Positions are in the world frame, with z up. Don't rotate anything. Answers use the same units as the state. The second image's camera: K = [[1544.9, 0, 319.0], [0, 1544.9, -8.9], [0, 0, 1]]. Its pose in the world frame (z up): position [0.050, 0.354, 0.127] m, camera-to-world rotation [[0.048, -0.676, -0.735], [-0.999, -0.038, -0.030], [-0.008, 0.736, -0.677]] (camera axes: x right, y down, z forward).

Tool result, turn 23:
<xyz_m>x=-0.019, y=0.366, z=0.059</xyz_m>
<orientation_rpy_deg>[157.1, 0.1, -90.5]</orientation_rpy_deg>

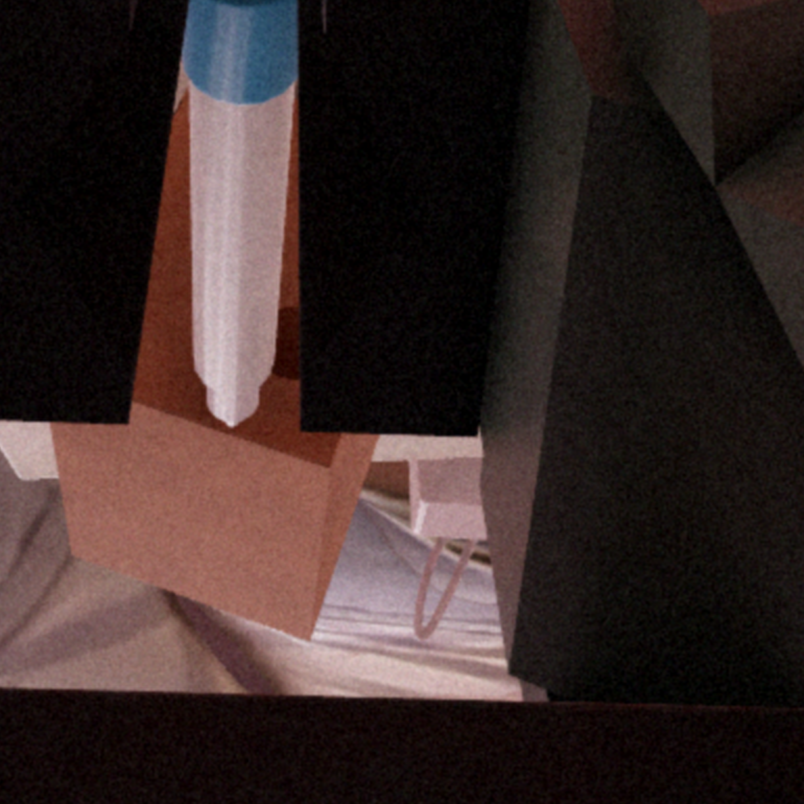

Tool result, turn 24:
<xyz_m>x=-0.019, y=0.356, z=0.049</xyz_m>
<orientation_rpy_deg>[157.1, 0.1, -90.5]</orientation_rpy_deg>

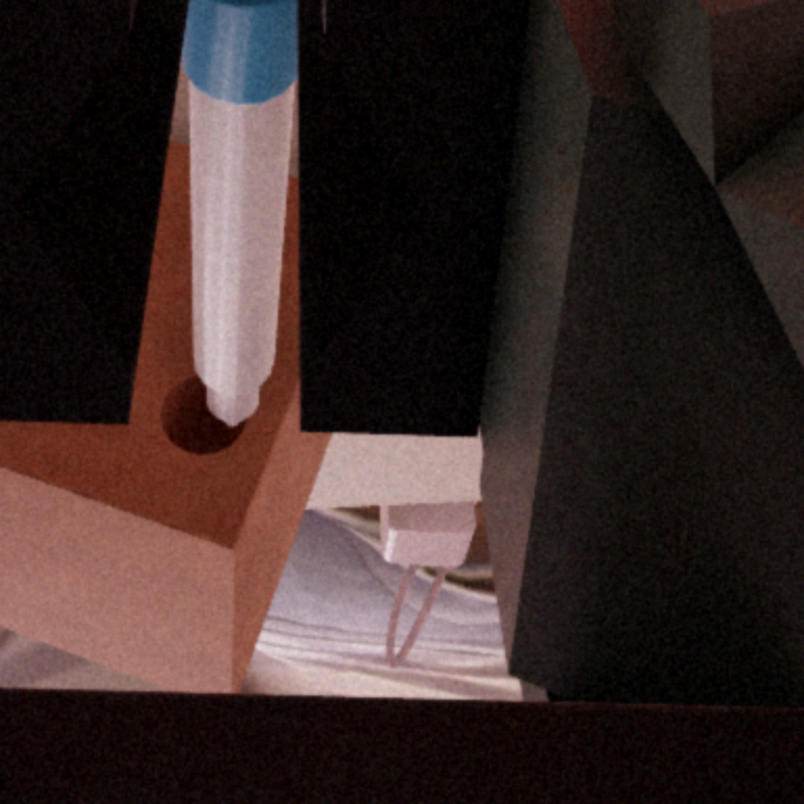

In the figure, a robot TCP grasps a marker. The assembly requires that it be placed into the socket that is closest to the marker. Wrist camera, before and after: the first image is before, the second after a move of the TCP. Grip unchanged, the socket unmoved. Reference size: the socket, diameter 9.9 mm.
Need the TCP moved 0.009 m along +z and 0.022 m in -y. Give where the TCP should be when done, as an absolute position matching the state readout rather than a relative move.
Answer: x=-0.019, y=0.334, z=0.058
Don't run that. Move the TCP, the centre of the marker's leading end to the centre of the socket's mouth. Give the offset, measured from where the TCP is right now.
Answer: x=-0.006, y=0.003, z=-0.004
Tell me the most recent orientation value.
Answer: [157.1, 0.1, -90.5]
